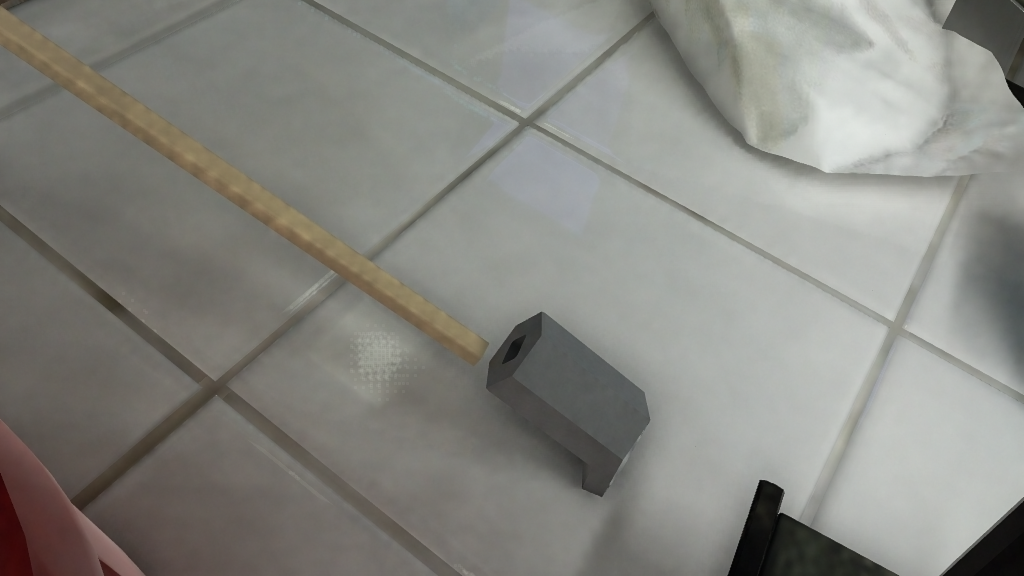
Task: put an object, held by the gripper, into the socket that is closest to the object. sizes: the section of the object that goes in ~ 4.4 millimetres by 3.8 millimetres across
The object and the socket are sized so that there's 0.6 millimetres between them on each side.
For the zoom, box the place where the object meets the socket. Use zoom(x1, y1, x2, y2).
zoom(290, 210, 550, 470)
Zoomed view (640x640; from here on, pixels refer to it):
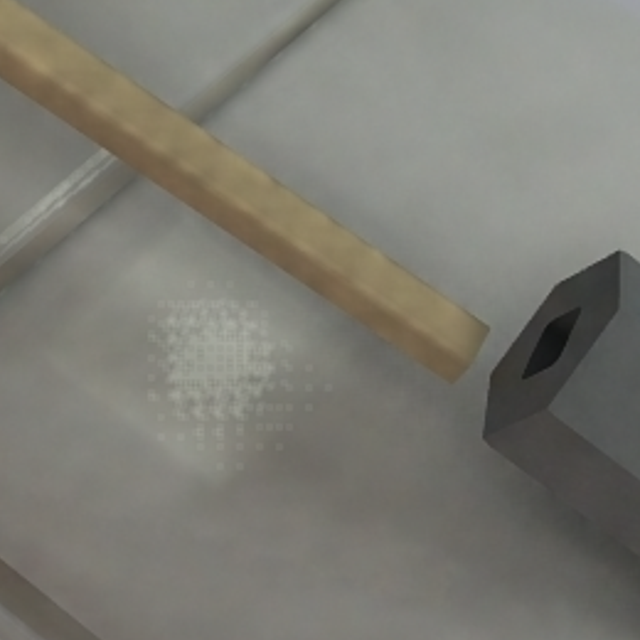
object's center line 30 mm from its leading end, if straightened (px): (149, 114)
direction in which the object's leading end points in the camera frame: [0.81, 0.57, 0.13]
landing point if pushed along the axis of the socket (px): (489, 369)
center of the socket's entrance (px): (551, 342)

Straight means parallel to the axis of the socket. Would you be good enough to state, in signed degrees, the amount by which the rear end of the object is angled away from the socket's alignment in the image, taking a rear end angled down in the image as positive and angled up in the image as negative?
+2.7°

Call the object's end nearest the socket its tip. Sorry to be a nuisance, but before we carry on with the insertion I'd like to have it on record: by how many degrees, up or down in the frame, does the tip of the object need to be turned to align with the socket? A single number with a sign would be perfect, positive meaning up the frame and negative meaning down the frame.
-2.7°

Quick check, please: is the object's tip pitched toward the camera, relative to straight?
Yes

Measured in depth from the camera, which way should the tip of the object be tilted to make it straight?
Away from the camera
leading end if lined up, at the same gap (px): (533, 328)
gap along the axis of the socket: 0.18 cm
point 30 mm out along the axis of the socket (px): (216, 86)
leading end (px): (471, 356)

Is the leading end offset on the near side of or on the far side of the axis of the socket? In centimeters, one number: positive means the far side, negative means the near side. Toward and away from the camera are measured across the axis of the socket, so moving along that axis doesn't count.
0.80

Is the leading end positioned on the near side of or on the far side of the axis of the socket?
far side
